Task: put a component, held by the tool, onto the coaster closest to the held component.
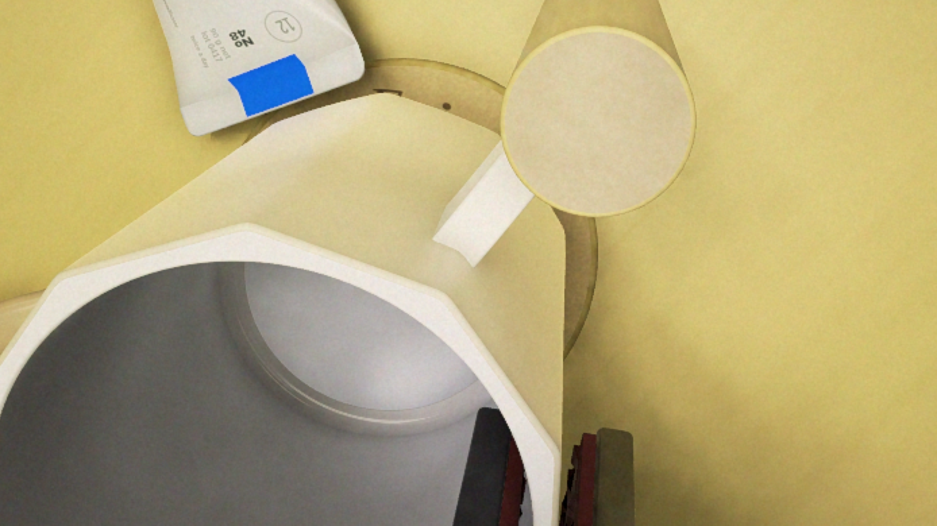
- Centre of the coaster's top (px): [403, 255]
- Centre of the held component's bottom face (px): [385, 275]
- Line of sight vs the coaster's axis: 12.9 degrees
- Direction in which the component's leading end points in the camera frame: [0.06, -0.28, 0.96]
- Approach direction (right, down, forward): [0.05, -0.15, 0.99]
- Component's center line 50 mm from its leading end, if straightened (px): [341, 327]
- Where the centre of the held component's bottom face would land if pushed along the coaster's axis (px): [404, 253]
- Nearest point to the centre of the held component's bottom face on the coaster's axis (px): [384, 277]

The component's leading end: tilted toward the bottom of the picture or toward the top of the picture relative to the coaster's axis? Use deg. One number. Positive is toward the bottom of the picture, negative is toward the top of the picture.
-7.7

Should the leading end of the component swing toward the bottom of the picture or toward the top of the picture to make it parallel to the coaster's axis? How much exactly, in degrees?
Down, 7.7 degrees

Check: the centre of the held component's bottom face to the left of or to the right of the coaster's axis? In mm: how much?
0 mm

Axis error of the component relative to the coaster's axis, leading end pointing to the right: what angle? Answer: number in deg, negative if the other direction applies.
0.5

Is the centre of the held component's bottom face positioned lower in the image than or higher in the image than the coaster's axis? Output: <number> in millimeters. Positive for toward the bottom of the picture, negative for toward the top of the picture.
0
